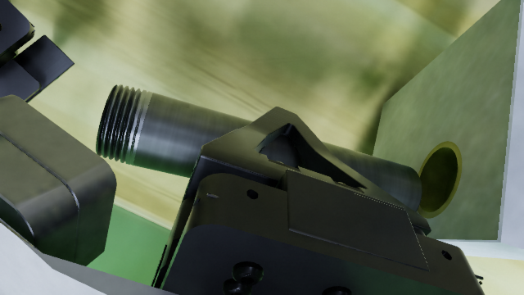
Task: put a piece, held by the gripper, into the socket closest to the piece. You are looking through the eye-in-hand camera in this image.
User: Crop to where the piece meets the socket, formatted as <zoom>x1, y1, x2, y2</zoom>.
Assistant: <zoom>360, 90, 510, 240</zoom>
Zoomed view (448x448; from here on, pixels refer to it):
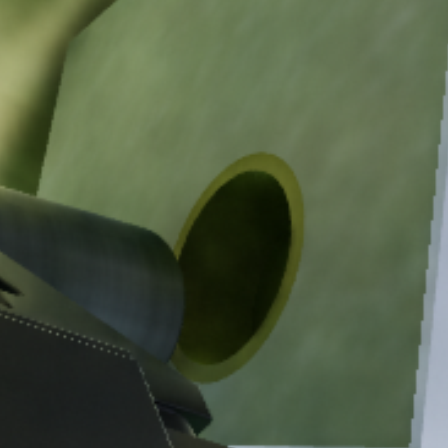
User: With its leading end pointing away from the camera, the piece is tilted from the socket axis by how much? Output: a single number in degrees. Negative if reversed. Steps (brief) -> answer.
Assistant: If it were straight, the piece would be seen about 67° from end-on
It's seen about 50° from end-on
Its tail end leans 67 - 50 = 17° toward the camera, so its leading end points away from the camera
Answer: 17
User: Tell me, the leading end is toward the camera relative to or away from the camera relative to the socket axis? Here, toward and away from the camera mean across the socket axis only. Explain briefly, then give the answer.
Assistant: Leading end at (119, 312), socket at (226, 266)
Gap along the axis ≈ 6.3 mm
Pushed straight in, it lands at (152, 322)
Its miss has a component of 52.9 px away from the camera
Scale that way ≈ 2.85 px/mm
Offset = 52.9 / 2.85 = 18.6 mm
Answer: Away
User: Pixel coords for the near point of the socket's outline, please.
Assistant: (282, 279)
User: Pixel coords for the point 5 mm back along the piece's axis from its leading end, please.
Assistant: (96, 306)
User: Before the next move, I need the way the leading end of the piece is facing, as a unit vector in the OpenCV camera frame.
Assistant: [0.92, 0.25, 0.29]
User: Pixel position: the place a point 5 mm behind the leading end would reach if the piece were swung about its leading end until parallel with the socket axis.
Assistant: (92, 304)
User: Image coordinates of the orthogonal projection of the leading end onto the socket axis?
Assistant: (188, 255)
